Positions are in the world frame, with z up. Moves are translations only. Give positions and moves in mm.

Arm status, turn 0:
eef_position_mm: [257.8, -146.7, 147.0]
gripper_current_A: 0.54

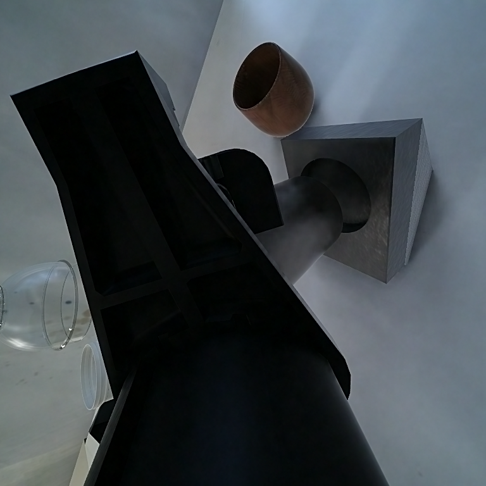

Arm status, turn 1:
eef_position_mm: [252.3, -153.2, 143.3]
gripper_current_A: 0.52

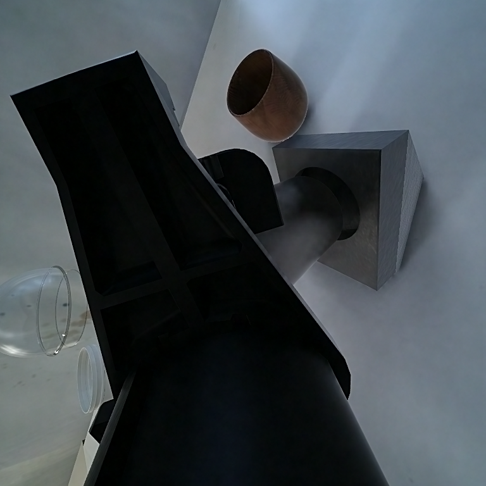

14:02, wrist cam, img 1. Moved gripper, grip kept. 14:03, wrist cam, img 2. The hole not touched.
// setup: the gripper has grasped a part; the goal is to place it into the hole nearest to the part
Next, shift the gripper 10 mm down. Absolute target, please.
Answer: [252.3, -153.2, 133.3]
